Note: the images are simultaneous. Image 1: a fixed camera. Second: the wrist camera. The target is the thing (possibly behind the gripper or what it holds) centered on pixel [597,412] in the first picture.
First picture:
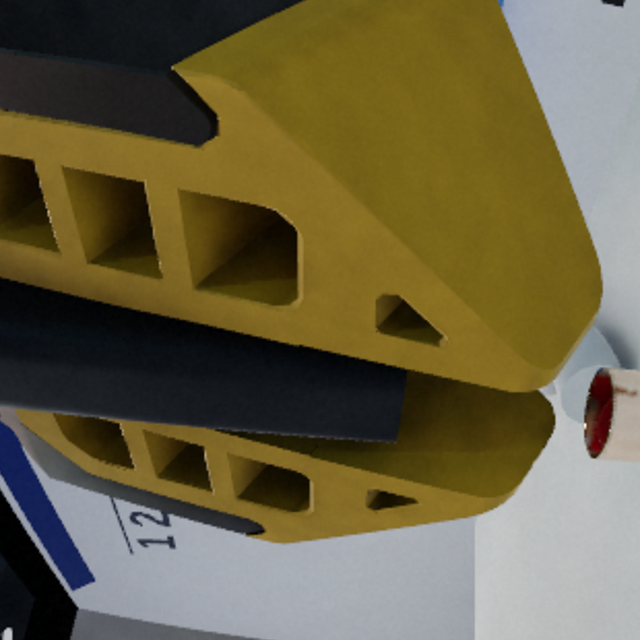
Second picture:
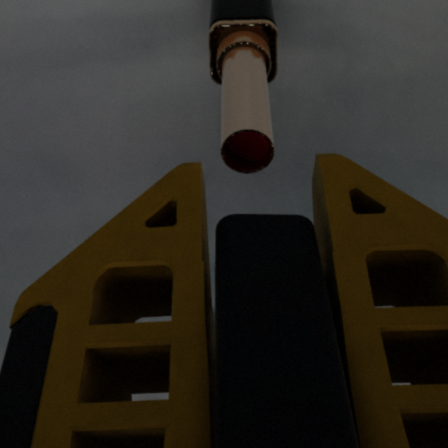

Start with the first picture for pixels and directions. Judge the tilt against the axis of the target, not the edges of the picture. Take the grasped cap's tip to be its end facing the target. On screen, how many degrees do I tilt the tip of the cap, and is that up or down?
2.6°, down

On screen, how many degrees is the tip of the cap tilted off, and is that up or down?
2.6°, up

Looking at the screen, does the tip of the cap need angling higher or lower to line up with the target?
Lower

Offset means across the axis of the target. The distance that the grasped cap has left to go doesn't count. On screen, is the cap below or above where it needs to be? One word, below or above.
above

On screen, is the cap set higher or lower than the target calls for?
higher

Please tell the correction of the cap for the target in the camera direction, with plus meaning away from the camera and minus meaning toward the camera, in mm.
-5.2 mm
